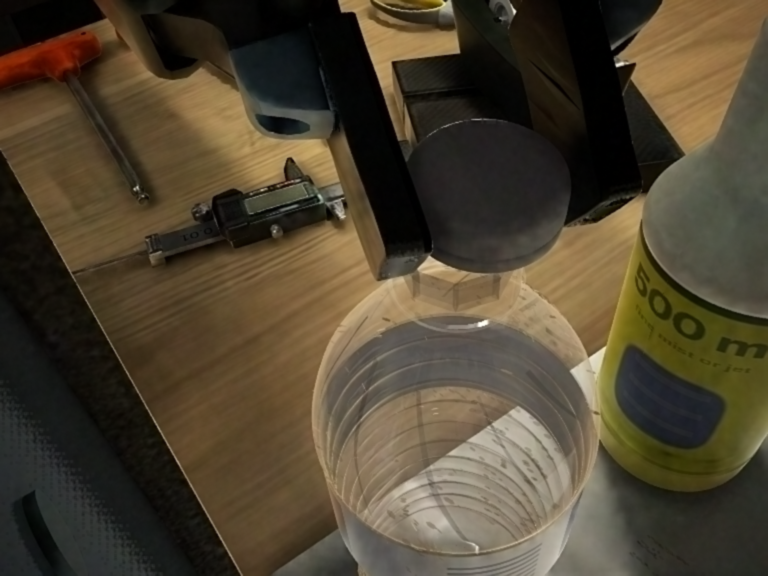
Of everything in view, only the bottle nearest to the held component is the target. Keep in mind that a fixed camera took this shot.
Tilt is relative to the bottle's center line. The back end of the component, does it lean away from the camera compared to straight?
No
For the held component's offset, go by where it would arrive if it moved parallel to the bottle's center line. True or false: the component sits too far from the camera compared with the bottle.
False
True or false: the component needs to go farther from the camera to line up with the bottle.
True
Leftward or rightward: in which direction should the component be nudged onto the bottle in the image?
Leftward
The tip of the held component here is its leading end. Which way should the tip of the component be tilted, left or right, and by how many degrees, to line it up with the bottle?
Right, 3 degrees
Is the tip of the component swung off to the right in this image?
No.
